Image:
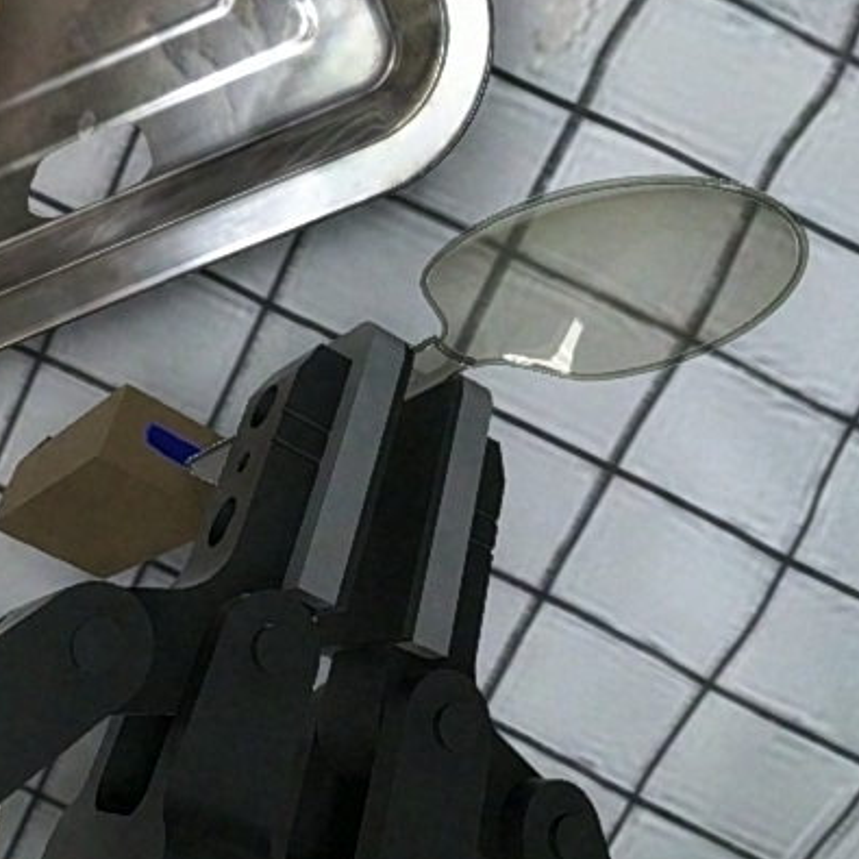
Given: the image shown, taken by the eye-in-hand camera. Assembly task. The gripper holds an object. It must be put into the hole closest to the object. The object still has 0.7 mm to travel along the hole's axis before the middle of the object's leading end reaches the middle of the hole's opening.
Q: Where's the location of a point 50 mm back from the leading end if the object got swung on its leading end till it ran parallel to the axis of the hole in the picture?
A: (355, 395)
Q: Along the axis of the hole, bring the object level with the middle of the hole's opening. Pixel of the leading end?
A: (200, 477)
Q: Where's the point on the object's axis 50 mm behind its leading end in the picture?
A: (322, 414)
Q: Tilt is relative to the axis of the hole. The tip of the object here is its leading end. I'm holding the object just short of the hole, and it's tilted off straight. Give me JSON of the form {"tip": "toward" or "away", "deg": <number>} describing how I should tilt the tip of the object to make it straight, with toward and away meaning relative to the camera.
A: {"tip": "toward", "deg": 9}
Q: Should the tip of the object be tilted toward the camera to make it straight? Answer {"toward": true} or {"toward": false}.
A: {"toward": true}
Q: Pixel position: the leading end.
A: (201, 476)
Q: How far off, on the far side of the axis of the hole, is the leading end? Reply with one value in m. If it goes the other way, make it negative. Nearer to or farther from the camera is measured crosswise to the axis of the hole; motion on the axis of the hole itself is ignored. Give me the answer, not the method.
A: 0.0018
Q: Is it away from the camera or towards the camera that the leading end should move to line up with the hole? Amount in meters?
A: Towards, 0.0018 m
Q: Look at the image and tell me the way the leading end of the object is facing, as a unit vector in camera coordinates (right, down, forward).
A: [-0.49, 0.38, 0.78]
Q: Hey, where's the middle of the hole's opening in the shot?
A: (176, 449)
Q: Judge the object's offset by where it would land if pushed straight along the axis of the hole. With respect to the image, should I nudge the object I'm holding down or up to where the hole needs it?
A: up
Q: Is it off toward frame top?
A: No
